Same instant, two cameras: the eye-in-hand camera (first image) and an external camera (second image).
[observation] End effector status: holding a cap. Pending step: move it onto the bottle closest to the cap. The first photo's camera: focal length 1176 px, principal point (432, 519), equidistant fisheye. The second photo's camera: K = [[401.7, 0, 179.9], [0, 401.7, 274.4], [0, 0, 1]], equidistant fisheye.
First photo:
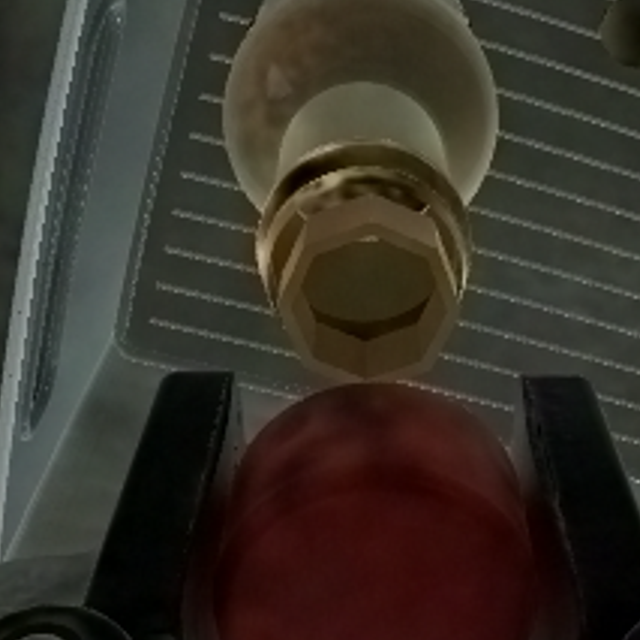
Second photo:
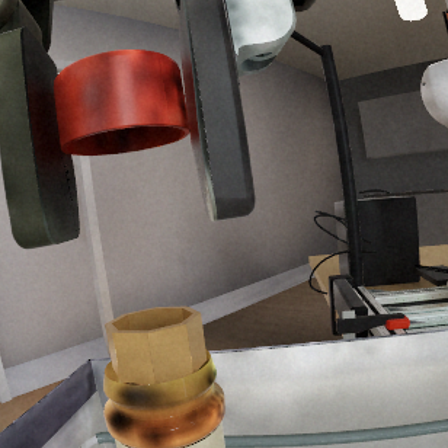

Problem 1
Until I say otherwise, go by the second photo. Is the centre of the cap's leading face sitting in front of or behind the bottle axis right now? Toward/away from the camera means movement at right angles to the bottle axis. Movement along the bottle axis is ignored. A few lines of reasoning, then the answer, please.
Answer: The second photo: leading end at (125, 142), bottle at (151, 318)
The first photo: leading end at (375, 516), bottle at (368, 309)
Let g be the gap along the axis, d the offset away from the second photo's camera, and s the offset to the right in the second photo
s ≈ -0.1 mm
In the second photo it looks 32.8 mm out along the axis: 0.97 g + 0.25 d = 32.8
In the first photo it looks 16.9 mm out along the axis: 0.39 g - 0.92 d - 0.08 s = 16.9
Solving: g = 34.7 mm, d = -3.6 mm
Answer: In front
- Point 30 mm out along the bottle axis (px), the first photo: (371, 448)
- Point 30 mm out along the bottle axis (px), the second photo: (129, 169)
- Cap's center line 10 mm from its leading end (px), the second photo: (119, 92)
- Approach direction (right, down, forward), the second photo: [0.14, 0.98, 0.15]
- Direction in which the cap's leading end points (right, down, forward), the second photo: [0.13, 0.98, 0.15]
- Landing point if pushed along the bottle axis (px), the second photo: (152, 323)
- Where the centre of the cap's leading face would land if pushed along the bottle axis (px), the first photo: (371, 340)
